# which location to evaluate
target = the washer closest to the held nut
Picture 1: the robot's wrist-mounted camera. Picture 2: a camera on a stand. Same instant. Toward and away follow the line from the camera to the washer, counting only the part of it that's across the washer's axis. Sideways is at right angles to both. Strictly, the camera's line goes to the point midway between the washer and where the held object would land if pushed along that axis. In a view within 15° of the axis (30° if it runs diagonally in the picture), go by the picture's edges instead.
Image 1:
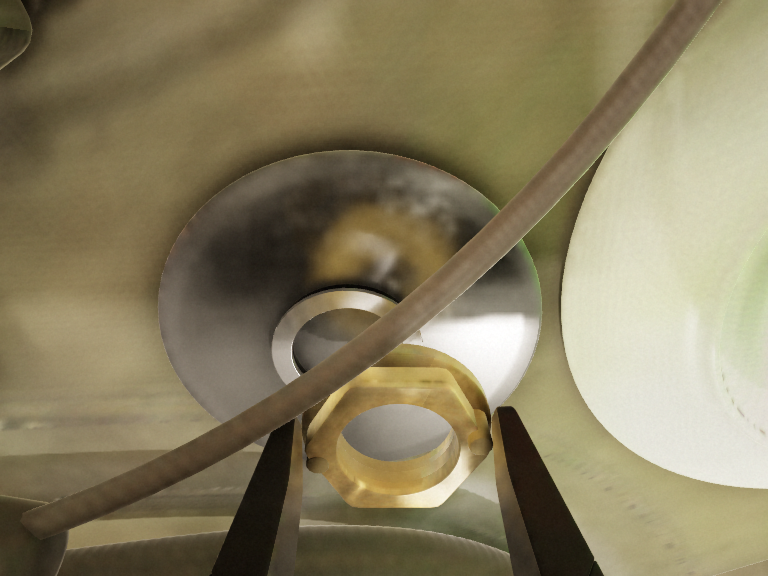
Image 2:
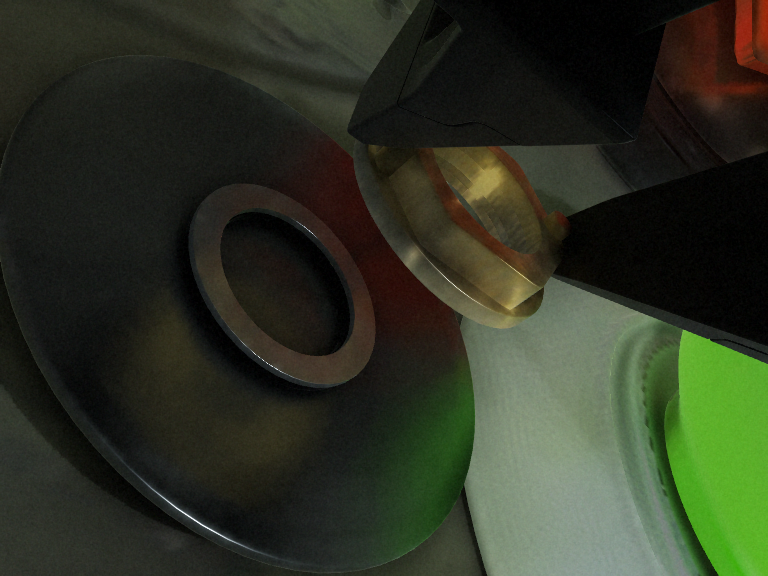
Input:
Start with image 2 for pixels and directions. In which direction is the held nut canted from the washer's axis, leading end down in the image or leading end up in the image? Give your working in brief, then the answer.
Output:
Leading end at (445, 223)
10 mm back along its center line: (485, 191)
If it were straight, that would be at (486, 193)
The difference has a component of 2.6 px up in the image
At about 5.56 px/mm, that's 2.6 / 5.56 = 0.5 mm
Its tail end leans asin(0.5 / 10) = 3° that way, so its leading end points down in the image
=> down
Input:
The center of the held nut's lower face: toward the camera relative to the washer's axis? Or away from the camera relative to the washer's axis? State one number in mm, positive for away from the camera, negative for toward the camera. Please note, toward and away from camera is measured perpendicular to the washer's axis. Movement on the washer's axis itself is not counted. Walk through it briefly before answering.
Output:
Image 2: leading end at (445, 223), washer at (291, 279)
Image 1: leading end at (395, 419), washer at (348, 355)
Let g be the gap along the axis, d the offset away from image 2's camera, and s the offset downward in image 2
s ≈ 9.2 mm
In image 2 it looks 28.8 mm out along the axis: 0.8 g + 0.61 d - 0.02 s = 28.8
In image 1 it looks 15.5 mm out along the axis: 0.63 g - 0.69 d + 0.36 s = 15.5
Solving: g = 29.3 mm, d = 9.1 mm
=> +9.1
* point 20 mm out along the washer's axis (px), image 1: (346, 402)
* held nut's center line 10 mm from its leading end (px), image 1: (397, 449)
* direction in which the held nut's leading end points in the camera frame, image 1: [-0.02, -0.48, 0.88]
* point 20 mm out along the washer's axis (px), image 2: (360, 225)
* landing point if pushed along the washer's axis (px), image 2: (341, 299)
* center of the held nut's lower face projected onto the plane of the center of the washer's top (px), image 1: (390, 345)
